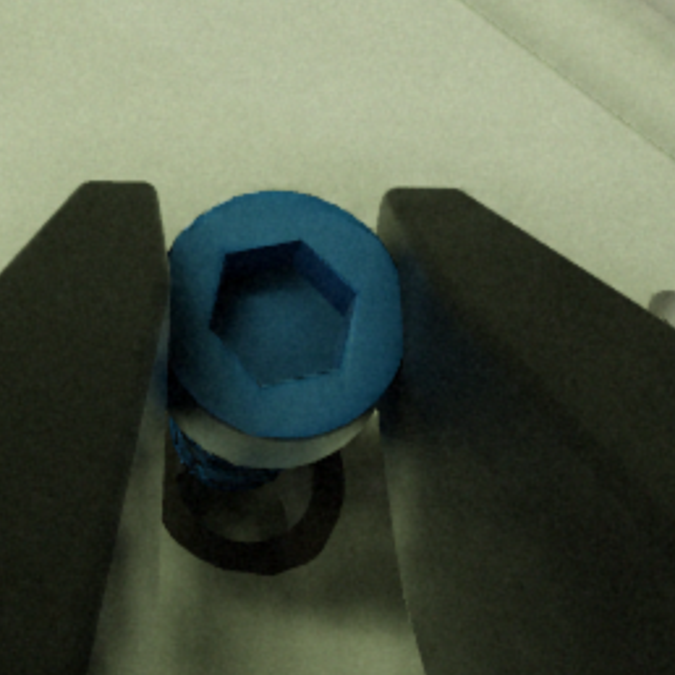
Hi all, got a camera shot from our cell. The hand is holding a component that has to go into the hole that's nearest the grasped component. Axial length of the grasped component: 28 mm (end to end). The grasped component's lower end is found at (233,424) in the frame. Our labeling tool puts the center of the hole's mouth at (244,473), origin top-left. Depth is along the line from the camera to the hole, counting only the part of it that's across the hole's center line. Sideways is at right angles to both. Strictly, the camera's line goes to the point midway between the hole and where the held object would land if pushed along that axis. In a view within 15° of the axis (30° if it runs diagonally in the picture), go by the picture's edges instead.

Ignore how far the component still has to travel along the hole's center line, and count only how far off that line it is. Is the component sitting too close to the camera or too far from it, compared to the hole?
Too far

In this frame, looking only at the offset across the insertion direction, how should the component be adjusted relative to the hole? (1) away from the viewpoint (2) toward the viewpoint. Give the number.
2

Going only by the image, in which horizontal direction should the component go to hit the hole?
Rightward

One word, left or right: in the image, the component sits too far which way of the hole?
left

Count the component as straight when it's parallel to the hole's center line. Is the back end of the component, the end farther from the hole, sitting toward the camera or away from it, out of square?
Toward the camera

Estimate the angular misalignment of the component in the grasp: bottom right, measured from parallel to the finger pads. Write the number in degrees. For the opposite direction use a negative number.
0

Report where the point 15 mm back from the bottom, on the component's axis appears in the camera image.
(256,370)

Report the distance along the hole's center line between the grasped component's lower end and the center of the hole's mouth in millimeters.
2 mm

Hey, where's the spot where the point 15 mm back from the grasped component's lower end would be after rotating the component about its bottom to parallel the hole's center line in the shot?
(272,328)

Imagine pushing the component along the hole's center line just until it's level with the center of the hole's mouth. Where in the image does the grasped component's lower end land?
(229,435)
